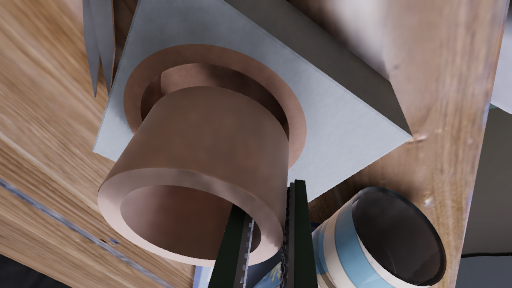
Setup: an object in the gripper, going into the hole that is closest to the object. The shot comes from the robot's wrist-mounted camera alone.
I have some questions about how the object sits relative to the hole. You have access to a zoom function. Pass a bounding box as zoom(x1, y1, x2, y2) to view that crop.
zoom(90, 28, 350, 288)
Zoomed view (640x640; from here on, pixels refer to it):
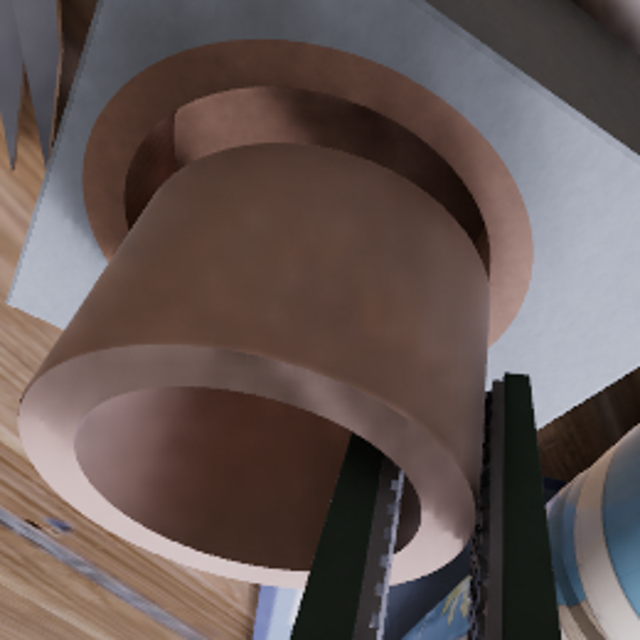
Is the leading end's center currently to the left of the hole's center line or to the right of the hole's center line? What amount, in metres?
0.0042 m right
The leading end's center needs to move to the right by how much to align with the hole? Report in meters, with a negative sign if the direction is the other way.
-0.0042
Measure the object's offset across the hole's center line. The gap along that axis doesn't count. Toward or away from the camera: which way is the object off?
Away from the camera
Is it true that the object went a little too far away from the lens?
Yes
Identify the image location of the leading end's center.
[314, 292]
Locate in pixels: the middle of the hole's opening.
[306, 255]
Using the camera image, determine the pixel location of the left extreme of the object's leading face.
[140, 235]
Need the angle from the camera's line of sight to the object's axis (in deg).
47.0
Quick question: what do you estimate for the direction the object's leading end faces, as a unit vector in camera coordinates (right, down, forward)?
[0.13, -0.69, 0.71]
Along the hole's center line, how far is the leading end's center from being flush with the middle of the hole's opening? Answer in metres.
0.0042 m
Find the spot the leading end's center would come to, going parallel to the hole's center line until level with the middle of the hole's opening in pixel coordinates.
[318, 280]
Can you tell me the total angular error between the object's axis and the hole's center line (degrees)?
0.5
